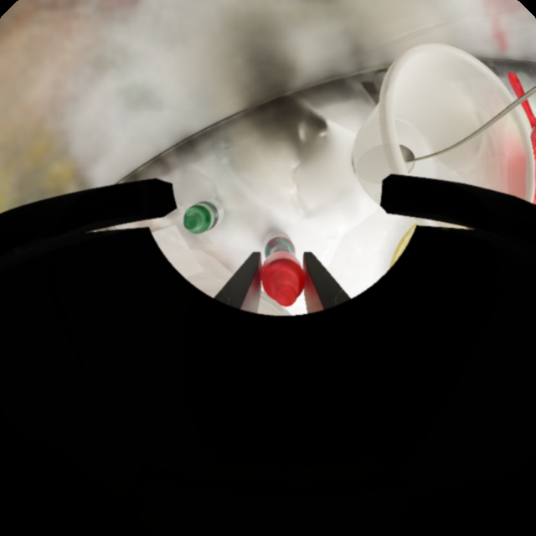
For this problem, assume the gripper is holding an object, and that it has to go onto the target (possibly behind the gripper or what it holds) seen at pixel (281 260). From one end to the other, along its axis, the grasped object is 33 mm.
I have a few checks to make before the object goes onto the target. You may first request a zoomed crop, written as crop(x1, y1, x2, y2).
crop(220, 210, 340, 330)
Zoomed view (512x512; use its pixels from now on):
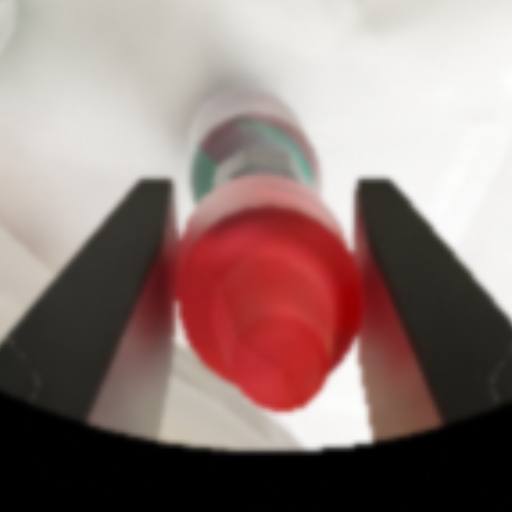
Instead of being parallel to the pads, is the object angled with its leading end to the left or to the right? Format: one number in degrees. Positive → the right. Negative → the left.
-0.8
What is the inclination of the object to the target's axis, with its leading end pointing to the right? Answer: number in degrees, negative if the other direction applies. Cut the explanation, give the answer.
1.0
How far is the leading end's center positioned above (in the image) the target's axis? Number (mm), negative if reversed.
5.1
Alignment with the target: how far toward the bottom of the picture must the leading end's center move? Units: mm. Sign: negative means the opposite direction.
5.1
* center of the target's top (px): [261, 215]
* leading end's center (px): [264, 261]
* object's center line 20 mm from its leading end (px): [266, 317]
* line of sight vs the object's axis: 16.9°
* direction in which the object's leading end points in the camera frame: [0.04, -0.28, 0.96]
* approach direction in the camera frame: [0.02, -0.29, 0.96]
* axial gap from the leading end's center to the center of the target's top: 39.0 mm
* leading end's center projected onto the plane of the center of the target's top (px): [256, 183]
